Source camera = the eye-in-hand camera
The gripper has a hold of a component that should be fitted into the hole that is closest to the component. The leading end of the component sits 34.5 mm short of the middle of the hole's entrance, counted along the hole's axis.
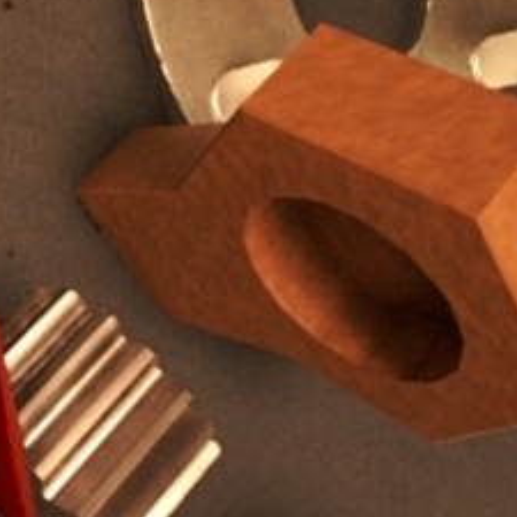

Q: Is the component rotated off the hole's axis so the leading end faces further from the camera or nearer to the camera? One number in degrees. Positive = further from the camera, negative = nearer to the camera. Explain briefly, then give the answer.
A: If it were straight, the component would be seen about 74° from end-on
It's seen about 74° from end-on
Its rear end leans 74 - 74 = 0°
Final answer: 0
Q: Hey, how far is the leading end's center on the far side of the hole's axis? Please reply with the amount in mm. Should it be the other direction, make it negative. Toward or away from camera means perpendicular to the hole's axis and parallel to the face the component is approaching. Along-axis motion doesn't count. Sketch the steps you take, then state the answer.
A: Leading end at (121,372), hole at (346,293)
Gap along the axis ≈ 34.5 mm
Pushed straight in, it lands at (243,238)
Its miss has a component of 24.4 px further from the camera
Scale that way ≈ 2.66 px/mm
Offset = 24.4 / 2.66 = 9.2 mm
Final answer: 9.2
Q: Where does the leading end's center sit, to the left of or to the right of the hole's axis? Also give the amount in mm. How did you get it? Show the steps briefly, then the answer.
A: Leading end at (121,372), hole at (346,293)
Gap along the axis ≈ 34.5 mm
Pushed straight in, it lands at (243,238)
Its miss has a component of 113.2 px to the left
Scale that way ≈ 5.72 px/mm
Offset = 113.2 / 5.72 = 19.8 mm
Final answer: Left, 19.8 mm
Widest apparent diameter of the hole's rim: 258 px
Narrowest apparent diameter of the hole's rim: 123 px
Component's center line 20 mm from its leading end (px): (40,461)
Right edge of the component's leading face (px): (216,458)
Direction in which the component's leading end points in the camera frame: [0.65, -0.66, 0.37]
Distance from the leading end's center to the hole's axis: 21.8 mm
